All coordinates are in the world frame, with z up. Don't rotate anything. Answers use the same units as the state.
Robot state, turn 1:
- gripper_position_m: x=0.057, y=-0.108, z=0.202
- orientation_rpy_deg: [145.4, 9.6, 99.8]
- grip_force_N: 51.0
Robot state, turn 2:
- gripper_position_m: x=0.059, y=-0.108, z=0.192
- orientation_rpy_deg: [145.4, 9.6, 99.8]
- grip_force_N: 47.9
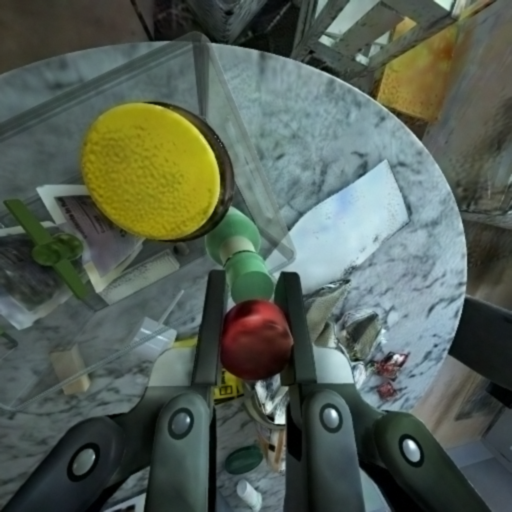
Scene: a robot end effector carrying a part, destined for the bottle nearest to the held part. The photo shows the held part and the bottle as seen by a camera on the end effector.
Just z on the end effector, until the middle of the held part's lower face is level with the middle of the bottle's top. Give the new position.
x=0.059, y=-0.108, z=0.167

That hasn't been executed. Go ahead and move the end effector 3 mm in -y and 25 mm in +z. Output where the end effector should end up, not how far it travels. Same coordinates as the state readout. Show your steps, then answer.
Now at x=0.059, y=-0.108, z=0.192
Move by x=0.000, y=-0.003, z=0.025
x: 0.059 + 0.000 = 0.059
y: -0.108 - 0.003 = -0.111
z: 0.192 + 0.025 = 0.217
So: x=0.059, y=-0.111, z=0.217

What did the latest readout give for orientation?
[145.4, 9.6, 99.8]

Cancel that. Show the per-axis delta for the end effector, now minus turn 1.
x=0.002, y=0.000, z=-0.010
